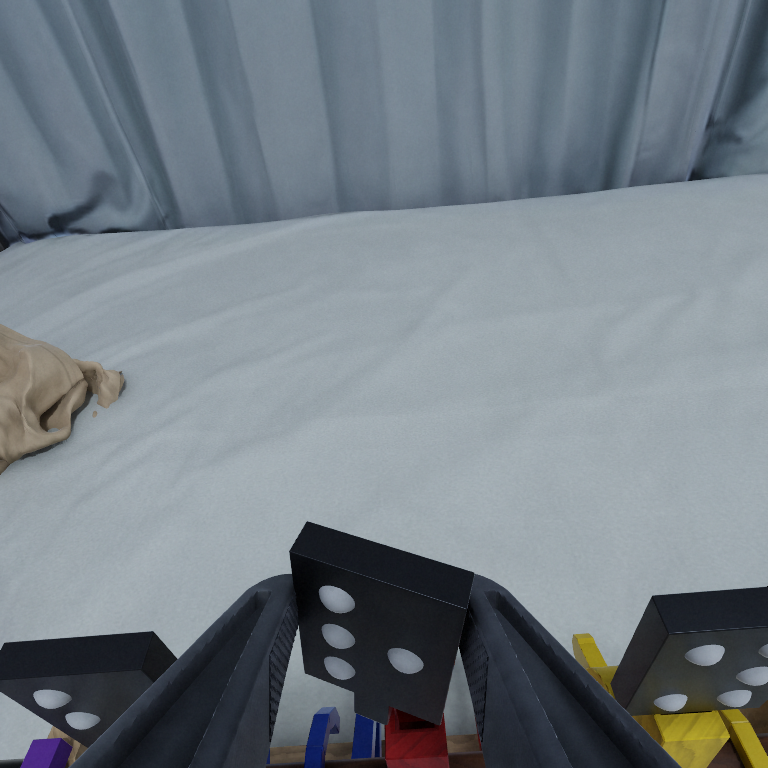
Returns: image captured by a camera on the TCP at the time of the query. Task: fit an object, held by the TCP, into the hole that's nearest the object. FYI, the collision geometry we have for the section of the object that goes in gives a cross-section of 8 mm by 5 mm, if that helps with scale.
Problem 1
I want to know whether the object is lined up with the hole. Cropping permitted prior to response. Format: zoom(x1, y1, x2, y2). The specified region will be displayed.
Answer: zoom(290, 578, 480, 768)
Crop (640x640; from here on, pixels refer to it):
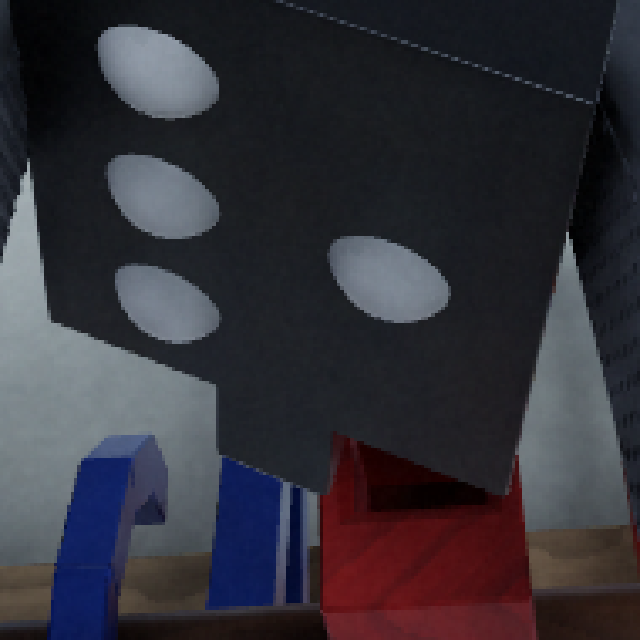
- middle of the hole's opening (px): x=416, y=452
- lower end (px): x=282, y=454
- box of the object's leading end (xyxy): [224, 405, 340, 505]
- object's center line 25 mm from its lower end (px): x=290, y=271
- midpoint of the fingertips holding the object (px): x=289, y=80
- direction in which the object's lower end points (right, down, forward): [-0.03, 0.81, 0.58]
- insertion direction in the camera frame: [0.11, 0.80, 0.59]
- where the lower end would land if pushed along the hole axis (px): x=290, y=479
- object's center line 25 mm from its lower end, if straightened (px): x=231, y=280
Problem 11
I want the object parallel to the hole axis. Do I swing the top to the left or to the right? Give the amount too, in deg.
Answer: 8° left
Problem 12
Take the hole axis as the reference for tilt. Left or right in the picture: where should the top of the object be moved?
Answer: Left
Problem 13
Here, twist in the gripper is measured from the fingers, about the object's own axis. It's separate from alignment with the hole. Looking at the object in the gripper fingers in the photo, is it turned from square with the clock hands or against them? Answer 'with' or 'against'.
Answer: with
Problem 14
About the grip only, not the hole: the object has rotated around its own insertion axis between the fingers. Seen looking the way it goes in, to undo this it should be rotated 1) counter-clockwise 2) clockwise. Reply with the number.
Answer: 1
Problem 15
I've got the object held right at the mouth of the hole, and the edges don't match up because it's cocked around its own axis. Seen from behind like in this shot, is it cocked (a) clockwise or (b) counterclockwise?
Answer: a
